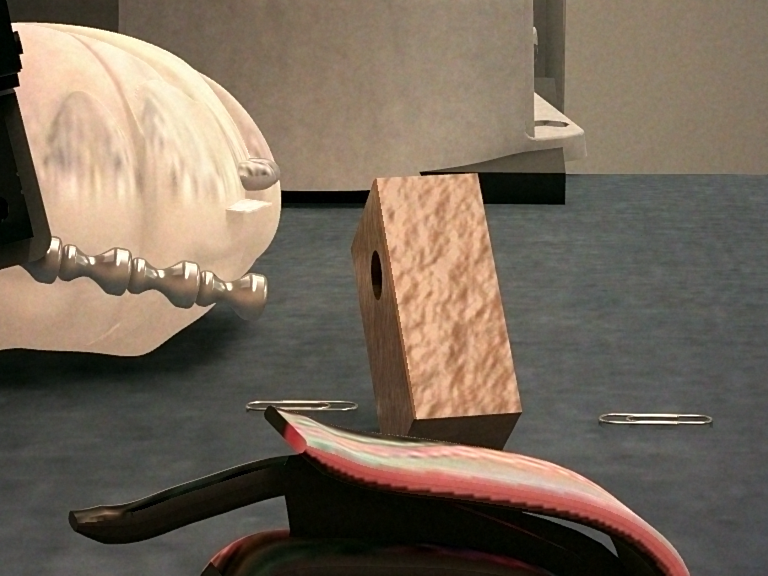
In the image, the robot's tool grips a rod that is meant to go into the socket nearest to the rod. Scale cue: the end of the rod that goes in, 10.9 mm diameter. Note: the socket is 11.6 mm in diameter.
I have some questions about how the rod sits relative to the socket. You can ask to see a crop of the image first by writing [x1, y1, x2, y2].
[60, 90, 460, 490]
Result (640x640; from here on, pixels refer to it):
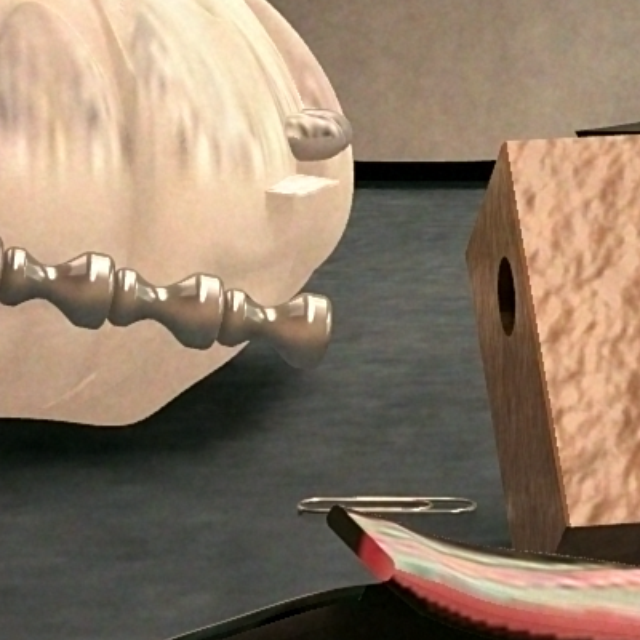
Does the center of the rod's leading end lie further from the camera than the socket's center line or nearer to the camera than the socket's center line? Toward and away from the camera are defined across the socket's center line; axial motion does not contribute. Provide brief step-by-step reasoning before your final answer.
Leading end at (323, 333), socket at (506, 296)
Gap along the axis ≈ 26.6 mm
Pushed straight in, it lands at (503, 323)
Its miss has a component of 4.7 px further from the camera
Scale that way ≈ 1.49 px/mm
Offset = 4.7 / 1.49 = 3.2 mm
Answer: Further
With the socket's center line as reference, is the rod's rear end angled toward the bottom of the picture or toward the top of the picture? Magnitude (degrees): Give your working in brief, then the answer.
Leading end at (323, 333)
30 mm back along its center line: (121, 297)
If it were straight, that would be at (115, 345)
The difference has a component of 47.6 px toward the top of the picture
At about 7.04 px/mm, that's 47.6 / 7.04 = 6.8 mm
Its rear end leans asin(6.8 / 30) = 13° that way, so its leading end points toward the bottom of the picture
Answer: 13° up
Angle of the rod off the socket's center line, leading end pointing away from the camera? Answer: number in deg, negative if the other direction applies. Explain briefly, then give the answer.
If it were straight, the rod would be seen about 80° from end-on
It's seen about 76° from end-on
Its rear end leans 80 - 76 = 4° nearer to the camera, so its leading end points further from the camera
Answer: 4
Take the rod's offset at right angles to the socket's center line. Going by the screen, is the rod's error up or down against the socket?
The error is down on the screen.
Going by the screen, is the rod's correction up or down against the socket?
The correction is up on the screen.
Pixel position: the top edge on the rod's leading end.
(329, 296)
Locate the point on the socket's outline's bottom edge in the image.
(508, 336)
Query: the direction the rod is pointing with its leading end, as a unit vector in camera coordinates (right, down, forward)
[0.94, 0.17, 0.29]
